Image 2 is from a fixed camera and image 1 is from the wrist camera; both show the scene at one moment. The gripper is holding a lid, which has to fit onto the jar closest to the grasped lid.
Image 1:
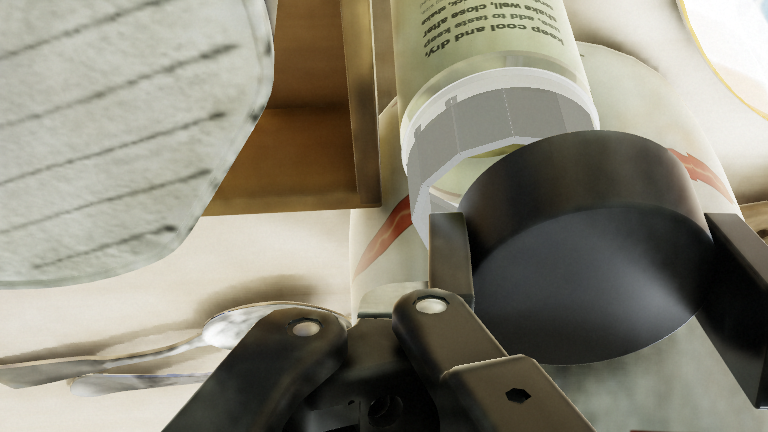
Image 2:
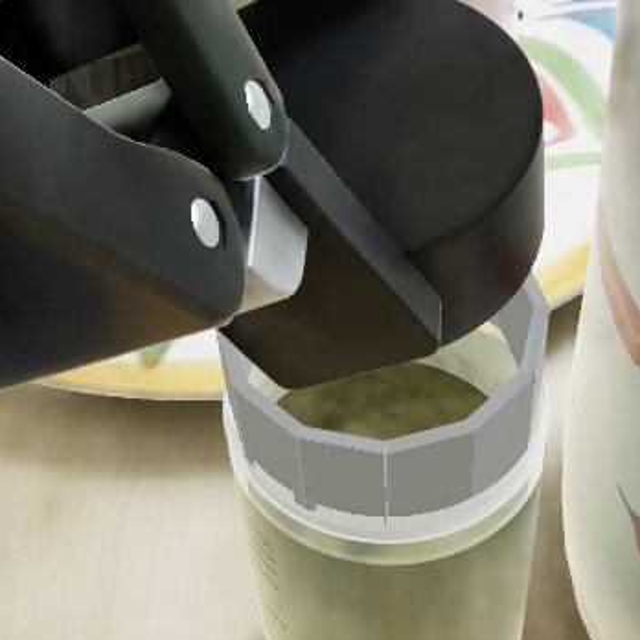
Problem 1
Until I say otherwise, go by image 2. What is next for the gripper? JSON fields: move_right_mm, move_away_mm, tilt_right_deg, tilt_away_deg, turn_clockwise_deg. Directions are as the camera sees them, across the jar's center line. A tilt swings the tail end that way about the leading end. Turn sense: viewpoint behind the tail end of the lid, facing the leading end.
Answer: {"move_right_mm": 2.8, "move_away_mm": -11.0, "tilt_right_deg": 3, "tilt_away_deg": 1, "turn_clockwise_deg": 0}
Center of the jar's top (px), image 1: [513, 211]
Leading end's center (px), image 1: [570, 221]
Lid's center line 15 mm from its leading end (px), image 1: [584, 275]
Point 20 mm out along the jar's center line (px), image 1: [527, 284]
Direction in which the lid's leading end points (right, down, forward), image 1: [-0.02, -0.71, 0.70]
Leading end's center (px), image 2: [353, 217]
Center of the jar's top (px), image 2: [380, 312]
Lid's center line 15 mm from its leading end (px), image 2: [342, 137]
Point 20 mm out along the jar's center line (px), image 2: [375, 209]
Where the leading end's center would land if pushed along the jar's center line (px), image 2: [356, 251]
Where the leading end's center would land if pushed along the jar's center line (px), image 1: [564, 197]
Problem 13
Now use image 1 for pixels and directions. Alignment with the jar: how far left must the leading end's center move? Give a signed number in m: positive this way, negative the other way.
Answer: 0.011
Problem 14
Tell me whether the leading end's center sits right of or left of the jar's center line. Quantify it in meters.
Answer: 0.011 m right
